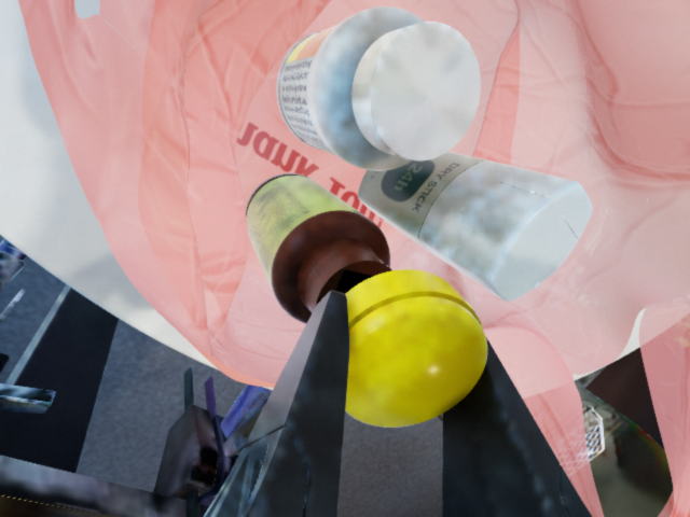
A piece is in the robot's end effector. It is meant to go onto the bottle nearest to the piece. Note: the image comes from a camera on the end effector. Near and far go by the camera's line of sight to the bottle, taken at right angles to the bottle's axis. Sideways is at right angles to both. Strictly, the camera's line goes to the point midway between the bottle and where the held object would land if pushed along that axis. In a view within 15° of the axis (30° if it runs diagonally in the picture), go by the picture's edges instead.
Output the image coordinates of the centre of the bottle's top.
[360, 303]

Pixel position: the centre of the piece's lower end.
[394, 333]

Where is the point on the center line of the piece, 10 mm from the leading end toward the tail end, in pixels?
[406, 359]

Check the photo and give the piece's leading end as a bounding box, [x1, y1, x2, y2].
[321, 269, 463, 387]

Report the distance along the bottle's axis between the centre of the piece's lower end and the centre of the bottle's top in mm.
26 mm

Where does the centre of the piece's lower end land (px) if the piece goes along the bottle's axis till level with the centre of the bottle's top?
[357, 289]

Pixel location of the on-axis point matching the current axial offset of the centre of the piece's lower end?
[397, 349]

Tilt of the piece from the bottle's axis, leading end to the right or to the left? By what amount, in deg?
Right, 10 degrees

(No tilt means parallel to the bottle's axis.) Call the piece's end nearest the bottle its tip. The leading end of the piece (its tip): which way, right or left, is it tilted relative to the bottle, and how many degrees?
Right, 10°

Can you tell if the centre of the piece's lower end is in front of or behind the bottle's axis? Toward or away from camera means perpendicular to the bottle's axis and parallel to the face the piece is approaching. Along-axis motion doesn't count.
In front
